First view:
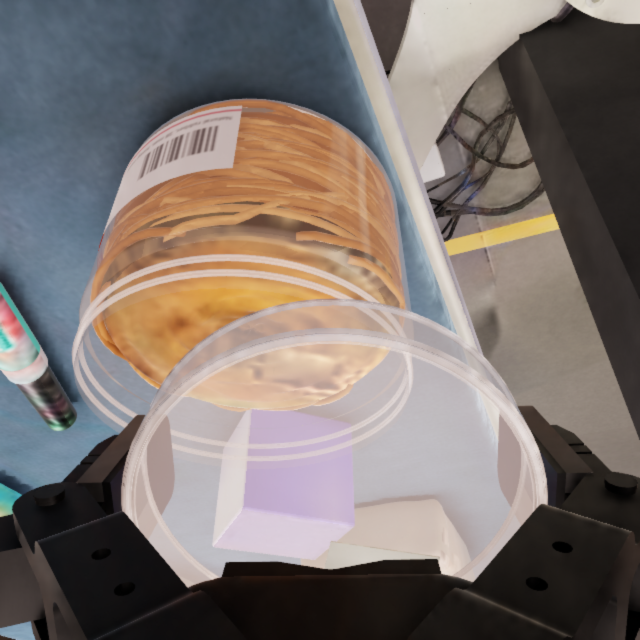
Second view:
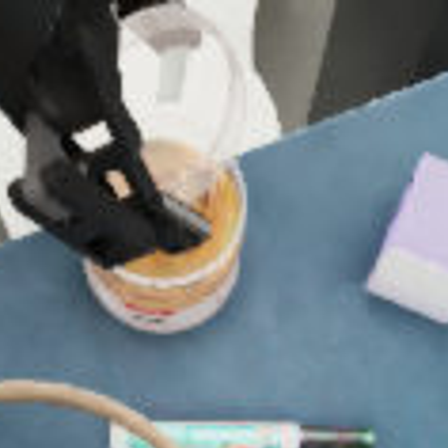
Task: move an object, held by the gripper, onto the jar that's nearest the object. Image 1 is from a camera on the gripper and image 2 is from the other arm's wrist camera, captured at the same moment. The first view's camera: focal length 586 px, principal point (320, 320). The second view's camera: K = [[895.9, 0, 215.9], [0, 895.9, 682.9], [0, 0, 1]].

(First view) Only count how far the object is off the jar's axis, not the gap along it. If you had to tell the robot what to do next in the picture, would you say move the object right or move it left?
I'd say move it left.
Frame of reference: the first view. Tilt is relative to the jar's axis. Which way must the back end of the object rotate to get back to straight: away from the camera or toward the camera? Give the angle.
Away from the camera, 27°
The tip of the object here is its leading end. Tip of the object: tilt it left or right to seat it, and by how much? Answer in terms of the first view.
Left by 3°
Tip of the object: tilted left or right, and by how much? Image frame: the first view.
Right by 3°
